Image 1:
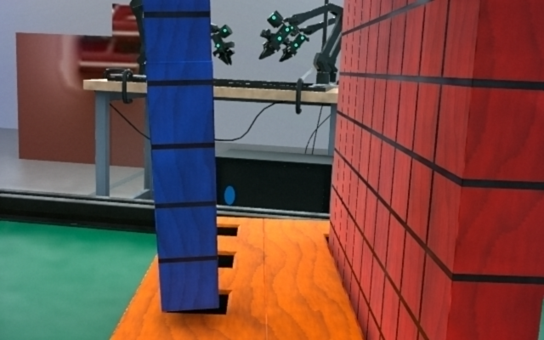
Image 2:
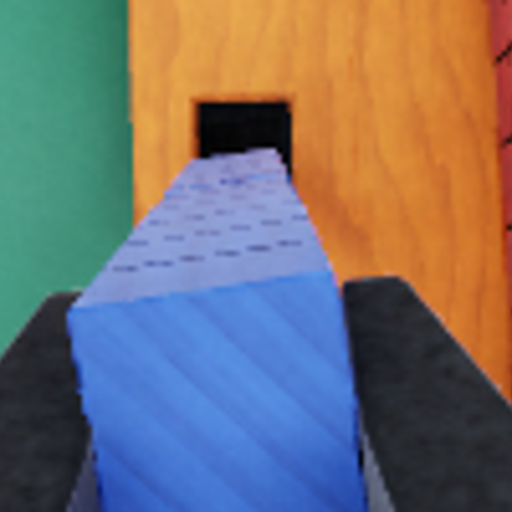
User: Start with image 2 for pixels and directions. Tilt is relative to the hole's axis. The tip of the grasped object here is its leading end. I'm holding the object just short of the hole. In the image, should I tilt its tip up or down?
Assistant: Down
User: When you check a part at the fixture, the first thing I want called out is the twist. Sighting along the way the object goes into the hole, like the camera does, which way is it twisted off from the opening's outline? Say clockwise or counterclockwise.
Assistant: counterclockwise
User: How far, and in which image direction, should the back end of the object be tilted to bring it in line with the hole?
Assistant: 2° to the right
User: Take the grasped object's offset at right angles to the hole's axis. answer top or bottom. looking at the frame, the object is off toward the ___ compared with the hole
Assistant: bottom
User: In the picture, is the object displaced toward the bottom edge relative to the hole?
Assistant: Yes
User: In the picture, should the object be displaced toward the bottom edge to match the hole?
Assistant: No
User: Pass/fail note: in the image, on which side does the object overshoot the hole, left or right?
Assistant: Left
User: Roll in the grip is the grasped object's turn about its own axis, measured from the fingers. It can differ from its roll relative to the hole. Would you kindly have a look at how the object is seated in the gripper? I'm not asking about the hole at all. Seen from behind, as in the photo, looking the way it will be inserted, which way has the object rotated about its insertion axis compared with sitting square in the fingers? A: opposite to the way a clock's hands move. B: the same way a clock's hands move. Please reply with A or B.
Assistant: A
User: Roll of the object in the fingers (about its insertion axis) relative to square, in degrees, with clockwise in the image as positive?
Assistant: -6°
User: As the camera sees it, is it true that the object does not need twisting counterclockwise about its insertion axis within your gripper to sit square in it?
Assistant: Yes
